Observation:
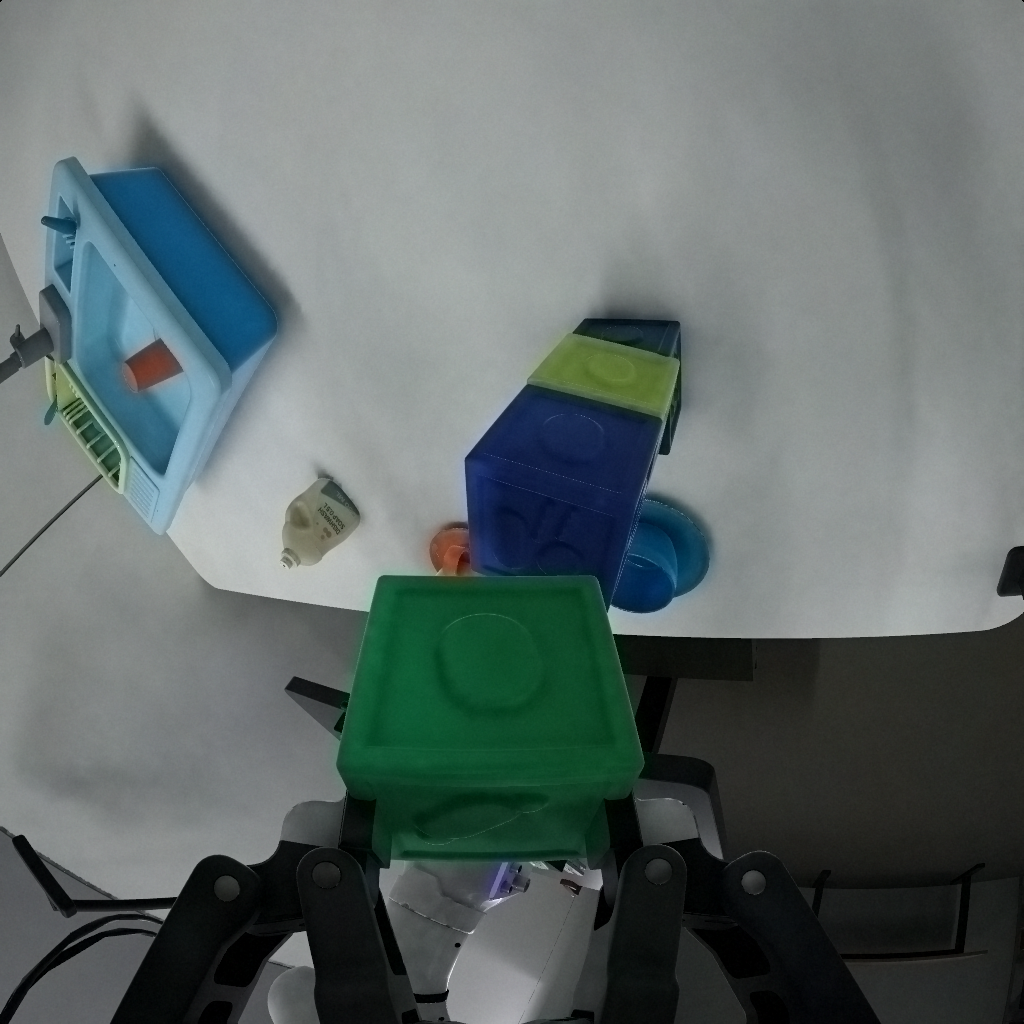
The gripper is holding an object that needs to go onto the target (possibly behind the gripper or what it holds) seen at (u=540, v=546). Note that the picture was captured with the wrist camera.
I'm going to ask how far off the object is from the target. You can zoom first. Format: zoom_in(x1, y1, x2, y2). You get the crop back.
zoom_in(270, 420, 800, 950)
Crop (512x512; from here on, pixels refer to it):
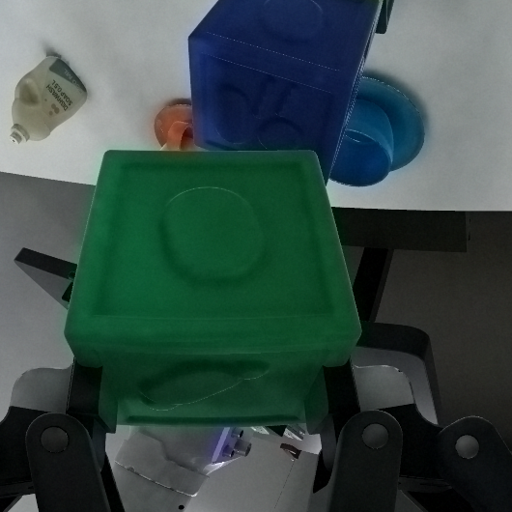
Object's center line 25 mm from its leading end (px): (210, 291)
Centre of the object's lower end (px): (209, 219)
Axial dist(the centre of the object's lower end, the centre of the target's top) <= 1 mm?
No
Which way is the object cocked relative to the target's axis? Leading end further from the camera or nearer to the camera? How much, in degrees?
Further, 17.6°
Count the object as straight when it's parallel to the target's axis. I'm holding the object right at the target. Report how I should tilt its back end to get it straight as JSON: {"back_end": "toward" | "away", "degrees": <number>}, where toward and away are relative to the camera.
{"back_end": "away", "degrees": 17.6}
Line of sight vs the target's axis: 49.3°
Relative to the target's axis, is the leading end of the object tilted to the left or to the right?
Left
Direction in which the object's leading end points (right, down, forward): [-0.04, -0.54, 0.84]
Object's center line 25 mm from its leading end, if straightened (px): (170, 291)
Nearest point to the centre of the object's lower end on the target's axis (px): (210, 219)
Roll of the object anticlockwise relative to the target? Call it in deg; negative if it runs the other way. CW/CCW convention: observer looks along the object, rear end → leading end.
1.3
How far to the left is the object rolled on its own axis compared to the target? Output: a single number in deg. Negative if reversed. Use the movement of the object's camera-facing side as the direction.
1.3
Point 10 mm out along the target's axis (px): (250, 143)
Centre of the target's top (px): (261, 122)
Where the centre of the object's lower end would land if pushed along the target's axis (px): (260, 122)
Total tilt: 27.0°
